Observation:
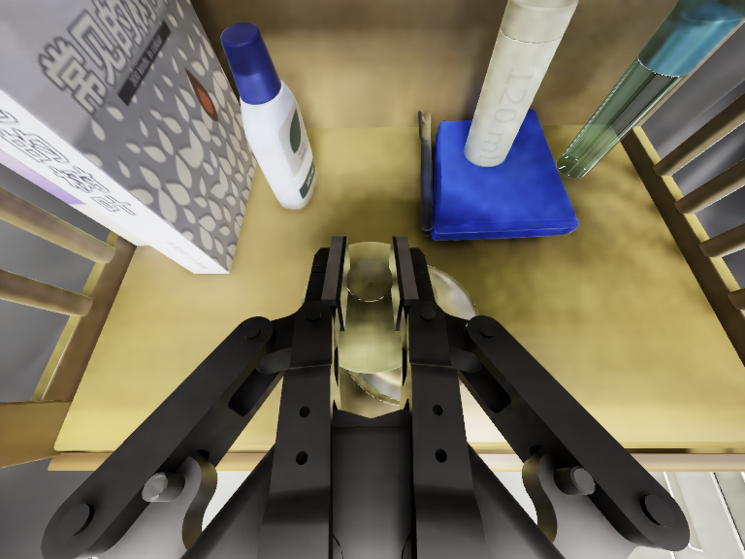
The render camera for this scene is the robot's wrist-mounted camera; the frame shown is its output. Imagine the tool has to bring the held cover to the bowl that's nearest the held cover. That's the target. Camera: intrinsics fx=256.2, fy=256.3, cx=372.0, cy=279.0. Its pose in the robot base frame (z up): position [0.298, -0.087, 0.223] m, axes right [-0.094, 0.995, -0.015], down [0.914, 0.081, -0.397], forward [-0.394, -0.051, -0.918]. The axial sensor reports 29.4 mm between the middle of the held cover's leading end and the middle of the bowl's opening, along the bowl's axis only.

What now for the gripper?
Shift the held cover 24.7 mm right and 6.6 mm down in the image. Then guide it straight in.
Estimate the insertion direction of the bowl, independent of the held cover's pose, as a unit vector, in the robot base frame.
[0.00, 0.00, -1.00]
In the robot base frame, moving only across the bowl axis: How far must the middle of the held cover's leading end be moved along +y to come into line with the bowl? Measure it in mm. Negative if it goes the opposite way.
25.2
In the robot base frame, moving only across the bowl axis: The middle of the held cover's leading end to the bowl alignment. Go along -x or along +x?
+x
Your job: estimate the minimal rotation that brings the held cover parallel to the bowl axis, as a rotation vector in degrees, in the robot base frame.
[1, 1, 0]
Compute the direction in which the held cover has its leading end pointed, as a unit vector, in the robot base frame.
[0.02, -0.01, -1.00]
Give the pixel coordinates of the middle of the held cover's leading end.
[370, 300]
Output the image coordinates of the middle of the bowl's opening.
[409, 325]
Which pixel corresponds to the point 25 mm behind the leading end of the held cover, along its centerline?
[369, 282]
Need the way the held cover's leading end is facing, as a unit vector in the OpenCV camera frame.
[0.00, 0.41, 0.91]
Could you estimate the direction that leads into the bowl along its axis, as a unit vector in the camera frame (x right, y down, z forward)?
[0.01, 0.40, 0.92]
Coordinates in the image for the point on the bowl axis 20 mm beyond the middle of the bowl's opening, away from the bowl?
[414, 316]
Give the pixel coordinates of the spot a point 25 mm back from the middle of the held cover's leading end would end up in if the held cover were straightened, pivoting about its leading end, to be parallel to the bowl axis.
[369, 283]
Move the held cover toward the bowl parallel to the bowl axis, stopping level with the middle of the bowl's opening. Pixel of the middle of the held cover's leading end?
[371, 315]
